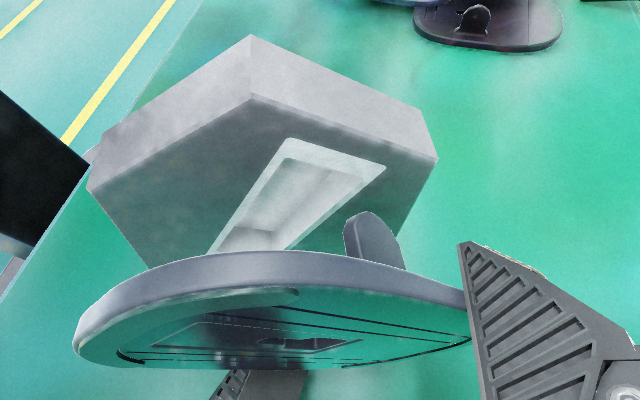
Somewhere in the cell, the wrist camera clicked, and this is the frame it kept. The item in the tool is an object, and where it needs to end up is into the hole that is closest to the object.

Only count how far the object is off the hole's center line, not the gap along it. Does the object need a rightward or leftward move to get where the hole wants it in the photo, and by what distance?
Leftward, 6.3 mm
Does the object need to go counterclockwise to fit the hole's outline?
Yes
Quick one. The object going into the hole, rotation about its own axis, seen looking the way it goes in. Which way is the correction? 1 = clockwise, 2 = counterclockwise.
2
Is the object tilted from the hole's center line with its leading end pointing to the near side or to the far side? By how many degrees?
Far side, 4°
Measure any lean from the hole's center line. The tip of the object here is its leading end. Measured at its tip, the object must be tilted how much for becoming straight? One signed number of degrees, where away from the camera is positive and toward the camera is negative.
-4°
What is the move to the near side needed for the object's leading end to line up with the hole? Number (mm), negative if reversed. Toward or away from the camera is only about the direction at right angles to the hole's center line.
-3.0
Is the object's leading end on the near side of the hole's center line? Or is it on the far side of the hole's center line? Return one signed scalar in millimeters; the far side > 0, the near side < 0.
-3.0
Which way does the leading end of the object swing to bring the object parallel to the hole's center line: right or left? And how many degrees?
0°
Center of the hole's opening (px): (278, 220)
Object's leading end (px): (298, 252)
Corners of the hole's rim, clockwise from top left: (285, 156), (365, 178), (274, 257), (215, 251)
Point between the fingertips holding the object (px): (373, 284)
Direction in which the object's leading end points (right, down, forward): [-0.11, -0.82, 0.56]
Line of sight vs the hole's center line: 63°
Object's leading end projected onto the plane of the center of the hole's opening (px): (295, 215)
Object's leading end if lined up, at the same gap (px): (280, 257)
